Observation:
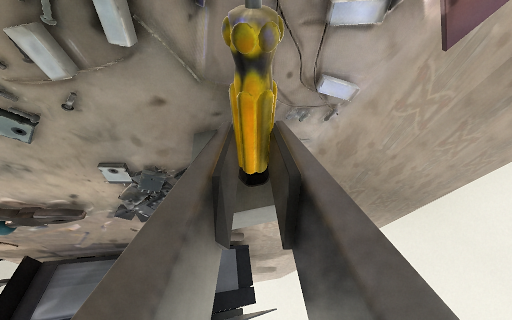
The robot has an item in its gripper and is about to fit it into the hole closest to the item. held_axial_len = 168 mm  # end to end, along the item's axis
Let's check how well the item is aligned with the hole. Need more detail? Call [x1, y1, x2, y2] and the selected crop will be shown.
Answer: [100, 0, 310, 210]
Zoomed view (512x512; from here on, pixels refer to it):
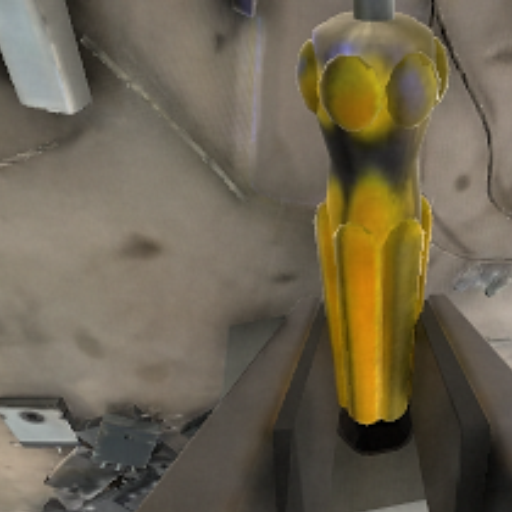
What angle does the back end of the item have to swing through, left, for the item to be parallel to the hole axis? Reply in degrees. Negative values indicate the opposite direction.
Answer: +6
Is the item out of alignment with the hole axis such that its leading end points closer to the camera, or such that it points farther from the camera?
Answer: Farther
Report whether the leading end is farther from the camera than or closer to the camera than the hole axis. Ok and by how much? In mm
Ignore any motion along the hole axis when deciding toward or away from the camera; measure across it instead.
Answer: 1.7 mm closer
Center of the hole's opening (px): (377, 419)
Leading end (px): (374, 400)
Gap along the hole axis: 10.3 mm
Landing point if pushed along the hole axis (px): (378, 424)
